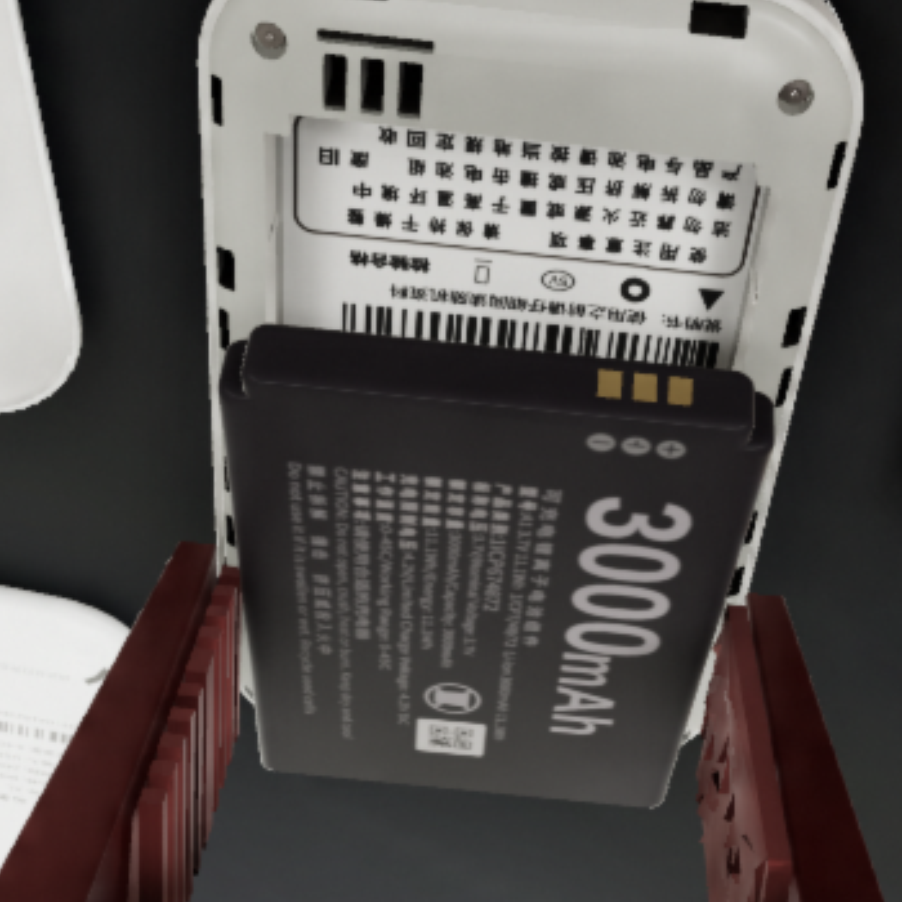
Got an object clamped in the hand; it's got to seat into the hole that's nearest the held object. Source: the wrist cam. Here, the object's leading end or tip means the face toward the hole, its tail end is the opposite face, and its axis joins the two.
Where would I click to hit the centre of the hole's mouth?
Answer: (494, 450)
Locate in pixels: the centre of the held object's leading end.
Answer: (482, 575)
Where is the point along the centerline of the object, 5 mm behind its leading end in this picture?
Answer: (477, 616)
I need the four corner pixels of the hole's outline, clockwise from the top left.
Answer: (260, 105), (791, 162), (671, 710), (267, 670)
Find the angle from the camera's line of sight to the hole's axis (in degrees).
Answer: 40 degrees
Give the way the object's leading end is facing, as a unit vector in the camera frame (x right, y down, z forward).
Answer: [0.07, -0.83, 0.56]
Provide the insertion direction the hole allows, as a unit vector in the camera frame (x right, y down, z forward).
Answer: [0.05, -0.68, 0.73]
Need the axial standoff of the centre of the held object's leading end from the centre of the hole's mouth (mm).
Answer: 15 mm
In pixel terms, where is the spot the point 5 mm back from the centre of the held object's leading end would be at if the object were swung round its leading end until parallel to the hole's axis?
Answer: (478, 609)
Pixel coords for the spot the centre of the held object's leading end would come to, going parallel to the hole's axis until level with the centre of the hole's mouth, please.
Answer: (491, 483)
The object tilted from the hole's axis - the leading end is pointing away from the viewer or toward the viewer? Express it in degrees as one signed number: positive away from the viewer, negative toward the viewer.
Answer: -13
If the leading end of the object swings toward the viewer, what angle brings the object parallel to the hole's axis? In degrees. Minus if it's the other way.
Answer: -13
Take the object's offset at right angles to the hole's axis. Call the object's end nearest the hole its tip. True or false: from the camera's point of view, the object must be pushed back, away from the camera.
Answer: False
